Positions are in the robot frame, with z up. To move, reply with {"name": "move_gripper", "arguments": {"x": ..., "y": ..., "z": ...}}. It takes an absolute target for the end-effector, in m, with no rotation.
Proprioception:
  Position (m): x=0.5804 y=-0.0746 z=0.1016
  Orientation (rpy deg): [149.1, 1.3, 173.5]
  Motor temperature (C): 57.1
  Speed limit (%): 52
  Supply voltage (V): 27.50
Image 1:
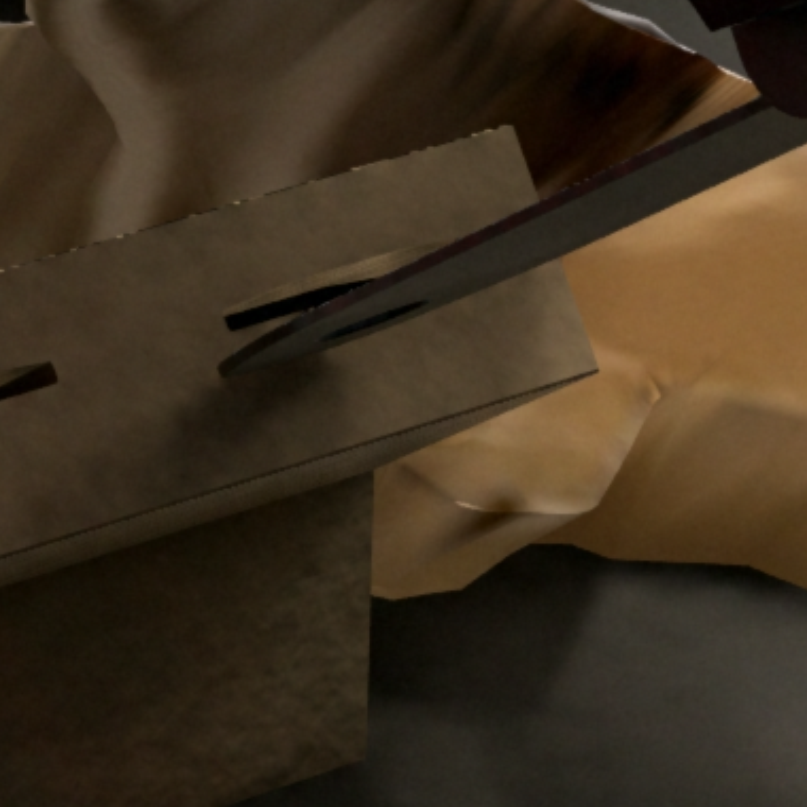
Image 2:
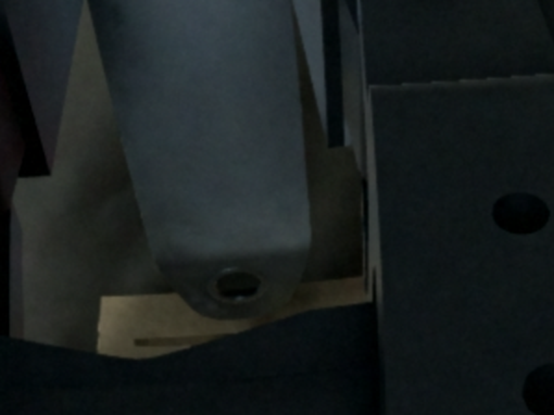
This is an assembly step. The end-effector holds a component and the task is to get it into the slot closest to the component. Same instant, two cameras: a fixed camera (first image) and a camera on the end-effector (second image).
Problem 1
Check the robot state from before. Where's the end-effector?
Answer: x=0.5804 y=-0.0746 z=0.1016
